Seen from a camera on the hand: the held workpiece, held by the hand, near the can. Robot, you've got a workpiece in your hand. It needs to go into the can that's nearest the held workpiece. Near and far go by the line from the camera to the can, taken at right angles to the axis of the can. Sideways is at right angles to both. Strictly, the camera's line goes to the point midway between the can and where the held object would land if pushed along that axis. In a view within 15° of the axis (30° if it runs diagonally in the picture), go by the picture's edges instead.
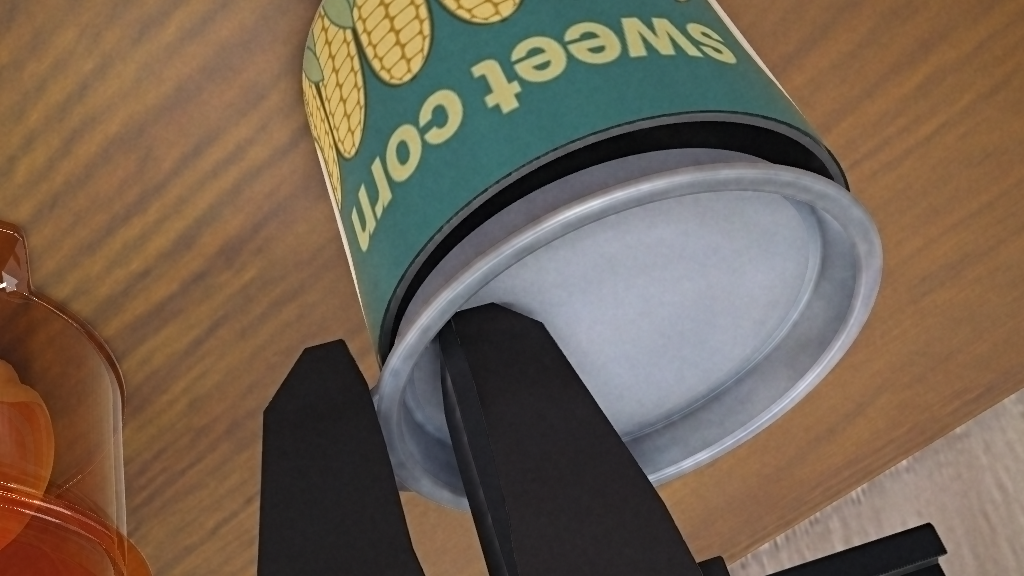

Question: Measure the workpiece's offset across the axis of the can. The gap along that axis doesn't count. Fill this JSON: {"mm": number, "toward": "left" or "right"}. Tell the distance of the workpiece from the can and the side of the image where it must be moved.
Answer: {"mm": 1.9, "toward": "right"}
